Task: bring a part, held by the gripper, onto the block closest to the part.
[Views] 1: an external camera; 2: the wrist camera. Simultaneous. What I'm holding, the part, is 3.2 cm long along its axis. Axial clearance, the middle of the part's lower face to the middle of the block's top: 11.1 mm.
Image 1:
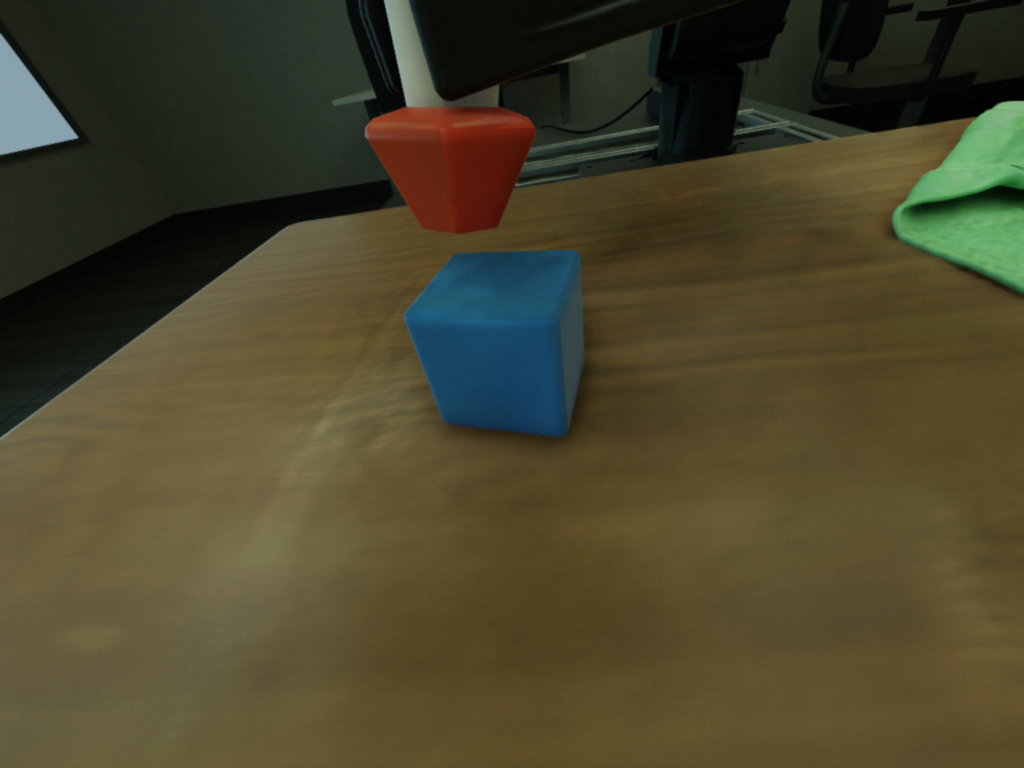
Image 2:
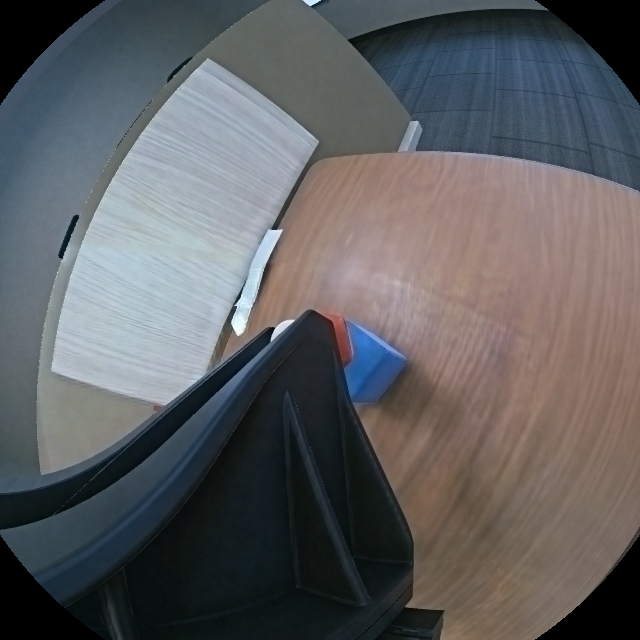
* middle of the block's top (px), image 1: [494, 278]
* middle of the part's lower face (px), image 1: [461, 223]
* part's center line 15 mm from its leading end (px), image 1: [454, 127]
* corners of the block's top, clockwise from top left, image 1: [453, 250], [581, 246], [555, 318], [395, 314]
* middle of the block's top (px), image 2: [345, 360]
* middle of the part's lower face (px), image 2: [338, 347]
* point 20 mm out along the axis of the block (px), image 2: [320, 352]
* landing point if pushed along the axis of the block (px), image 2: [351, 351]
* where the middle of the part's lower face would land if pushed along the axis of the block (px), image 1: [473, 278]

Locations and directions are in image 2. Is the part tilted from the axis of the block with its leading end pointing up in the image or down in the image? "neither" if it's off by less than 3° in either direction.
up

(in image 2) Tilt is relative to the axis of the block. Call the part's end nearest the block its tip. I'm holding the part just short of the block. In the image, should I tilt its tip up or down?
Down

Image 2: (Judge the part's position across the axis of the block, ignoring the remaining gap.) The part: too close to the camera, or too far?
Too close

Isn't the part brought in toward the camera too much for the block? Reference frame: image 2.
Yes

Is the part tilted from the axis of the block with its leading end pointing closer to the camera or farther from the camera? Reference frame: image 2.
farther

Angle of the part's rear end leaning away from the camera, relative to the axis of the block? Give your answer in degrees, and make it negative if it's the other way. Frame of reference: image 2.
-4.8

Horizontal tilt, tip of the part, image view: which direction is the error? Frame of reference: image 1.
Left
